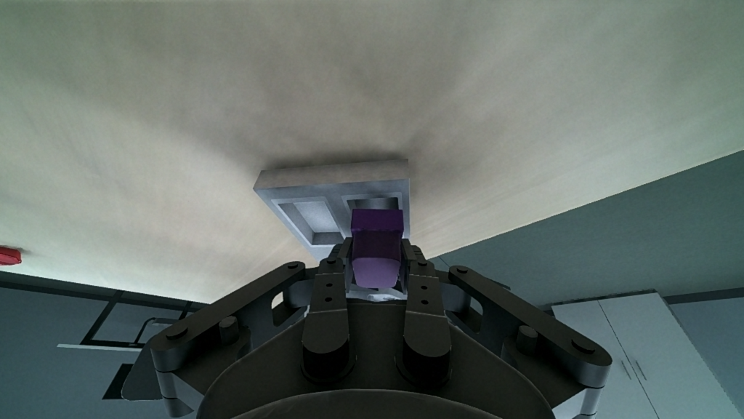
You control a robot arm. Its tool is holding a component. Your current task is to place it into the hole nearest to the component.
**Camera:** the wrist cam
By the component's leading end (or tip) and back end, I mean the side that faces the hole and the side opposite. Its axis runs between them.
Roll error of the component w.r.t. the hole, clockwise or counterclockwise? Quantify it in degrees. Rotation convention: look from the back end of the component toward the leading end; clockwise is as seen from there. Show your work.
Across its leading end, its midline runs from (355, 232) to (398, 233)
Matched to the hole, that would run from (355, 233) to (398, 231)
So it's rolled about 8° clockwise
So: clockwise, 8°
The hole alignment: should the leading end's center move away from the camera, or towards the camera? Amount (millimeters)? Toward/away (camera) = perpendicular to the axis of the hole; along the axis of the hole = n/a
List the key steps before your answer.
Leading end at (376, 232), hole at (377, 224)
Gap along the axis ≈ 8.1 mm
Pushed straight in, it lands at (377, 223)
Its miss has a component of 1.1 px towards the camera
Scale that way ≈ 0.68 px/mm
Offset = 1.1 / 0.68 = 1.6 mm
So: away, 1.6 mm
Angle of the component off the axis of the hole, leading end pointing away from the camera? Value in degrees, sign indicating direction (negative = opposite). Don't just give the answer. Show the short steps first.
Leading end at (376, 232)
30 mm back along its center line: (376, 272)
If it were straight, that would be at (375, 272)
The difference has a component of 0.1 px away from the camera
At about 0.52 px/mm, that's 0.1 / 0.52 = 0.2 mm
Its back end leans asin(0.2 / 30) = 0° that way
So: 0
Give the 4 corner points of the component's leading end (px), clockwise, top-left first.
(352, 207), (403, 209), (394, 250), (357, 250)
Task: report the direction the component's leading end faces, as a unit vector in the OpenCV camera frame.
[0.03, -0.82, 0.57]
